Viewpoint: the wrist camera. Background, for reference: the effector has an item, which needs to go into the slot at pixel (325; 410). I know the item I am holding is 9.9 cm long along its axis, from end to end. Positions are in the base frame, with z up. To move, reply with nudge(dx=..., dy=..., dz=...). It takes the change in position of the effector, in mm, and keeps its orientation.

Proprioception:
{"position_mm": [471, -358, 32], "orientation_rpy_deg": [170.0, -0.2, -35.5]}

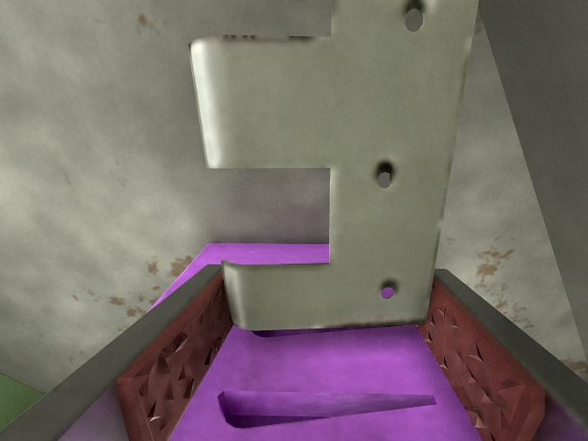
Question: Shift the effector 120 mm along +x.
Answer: nudge(dx=120, dy=0, dz=0)
